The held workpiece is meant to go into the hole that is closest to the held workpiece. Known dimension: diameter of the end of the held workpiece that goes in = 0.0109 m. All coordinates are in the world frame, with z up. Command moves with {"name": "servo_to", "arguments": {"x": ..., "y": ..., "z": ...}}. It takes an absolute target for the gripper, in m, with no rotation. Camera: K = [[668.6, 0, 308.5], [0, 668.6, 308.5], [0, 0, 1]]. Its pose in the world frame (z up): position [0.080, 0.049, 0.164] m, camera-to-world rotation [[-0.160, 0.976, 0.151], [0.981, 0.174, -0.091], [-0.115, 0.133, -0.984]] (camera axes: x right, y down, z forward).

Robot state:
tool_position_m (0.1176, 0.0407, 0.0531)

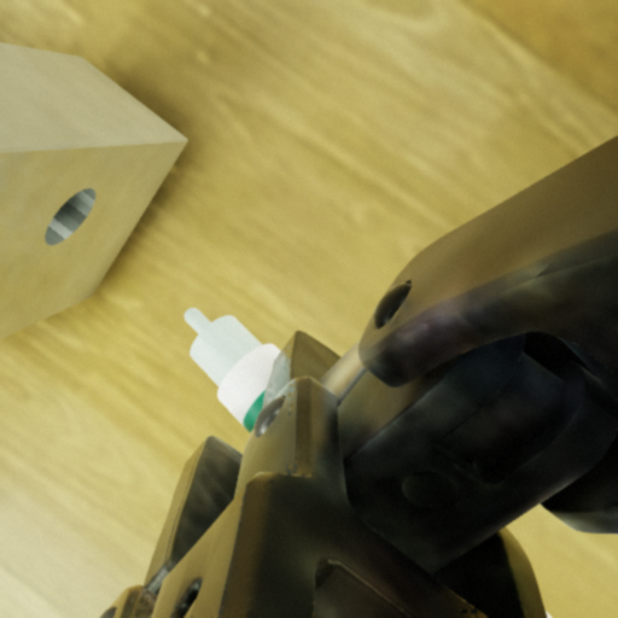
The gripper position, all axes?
(0.1176, 0.0407, 0.0531)

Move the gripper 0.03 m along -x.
{"name": "servo_to", "arguments": {"x": 0.0876, "y": 0.0407, "z": 0.0531}}
